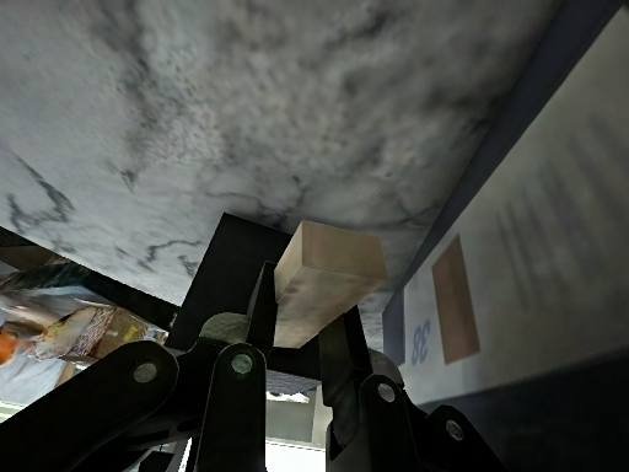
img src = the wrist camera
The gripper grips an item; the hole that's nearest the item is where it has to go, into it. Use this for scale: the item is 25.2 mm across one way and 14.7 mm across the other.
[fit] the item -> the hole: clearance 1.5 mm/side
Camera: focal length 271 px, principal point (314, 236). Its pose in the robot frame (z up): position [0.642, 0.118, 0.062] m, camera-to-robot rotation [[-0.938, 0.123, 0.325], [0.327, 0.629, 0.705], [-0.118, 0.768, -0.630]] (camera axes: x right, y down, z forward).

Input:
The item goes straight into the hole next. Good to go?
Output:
No. Roll the item 8.6 degrees clockwise, as seen from its back end. Then slide it straight in.

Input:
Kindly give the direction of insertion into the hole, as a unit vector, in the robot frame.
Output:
[0.66, 0.75, 0.00]

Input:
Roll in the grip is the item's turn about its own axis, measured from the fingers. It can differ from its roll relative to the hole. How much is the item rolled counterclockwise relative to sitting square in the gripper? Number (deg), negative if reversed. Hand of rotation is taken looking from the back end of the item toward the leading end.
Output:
8.5

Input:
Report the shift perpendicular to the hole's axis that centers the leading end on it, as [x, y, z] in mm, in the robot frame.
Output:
[-0.1, 0.1, 0.4]
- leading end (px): (274, 330)
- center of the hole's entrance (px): (271, 334)
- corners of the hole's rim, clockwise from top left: (248, 310), (301, 324), (295, 359), (238, 346)
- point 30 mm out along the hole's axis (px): (290, 314)
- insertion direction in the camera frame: [-0.37, 0.55, 0.75]
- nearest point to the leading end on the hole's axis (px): (274, 331)
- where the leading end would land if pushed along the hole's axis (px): (271, 333)
